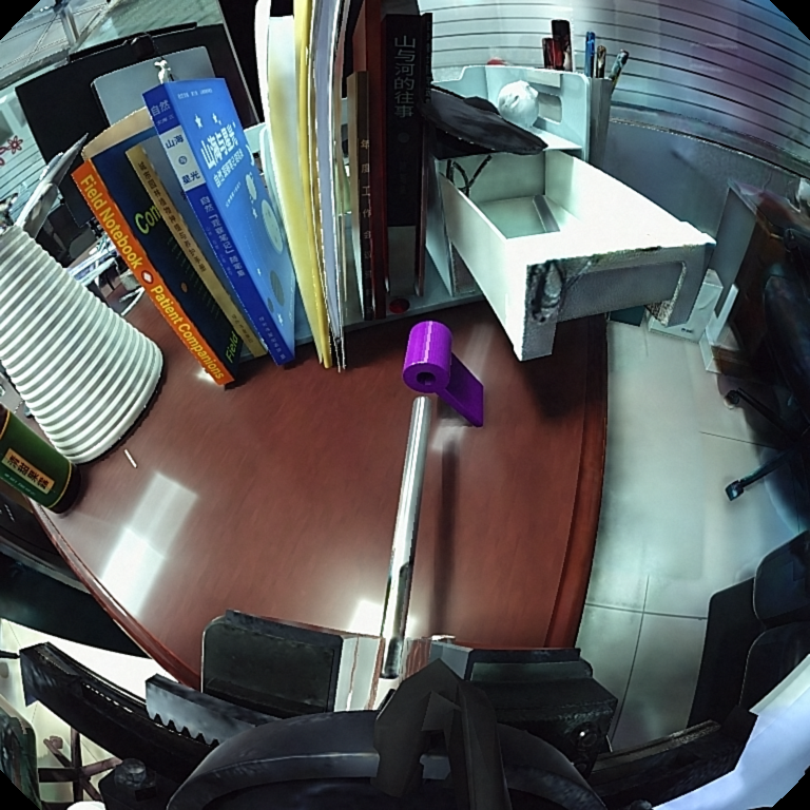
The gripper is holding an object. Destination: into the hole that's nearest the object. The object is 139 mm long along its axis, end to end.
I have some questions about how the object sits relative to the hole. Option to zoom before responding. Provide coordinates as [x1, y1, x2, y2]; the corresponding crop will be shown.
[380, 360, 490, 470]
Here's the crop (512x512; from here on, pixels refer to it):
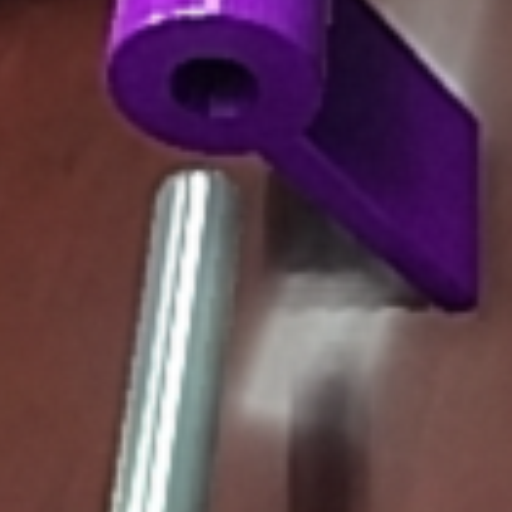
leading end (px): (201, 185)
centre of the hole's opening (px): (214, 87)
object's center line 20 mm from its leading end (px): (184, 325)
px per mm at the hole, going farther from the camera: 5.5
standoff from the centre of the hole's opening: 12 mm
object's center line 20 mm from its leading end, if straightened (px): (183, 328)
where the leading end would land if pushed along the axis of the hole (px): (211, 109)
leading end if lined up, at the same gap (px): (204, 164)
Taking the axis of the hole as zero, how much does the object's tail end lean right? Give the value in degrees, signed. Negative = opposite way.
0
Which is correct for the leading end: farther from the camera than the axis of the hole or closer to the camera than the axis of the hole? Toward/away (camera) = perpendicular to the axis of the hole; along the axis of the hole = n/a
farther
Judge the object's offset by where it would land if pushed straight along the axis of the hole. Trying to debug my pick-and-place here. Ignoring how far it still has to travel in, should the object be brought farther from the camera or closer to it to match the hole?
Closer
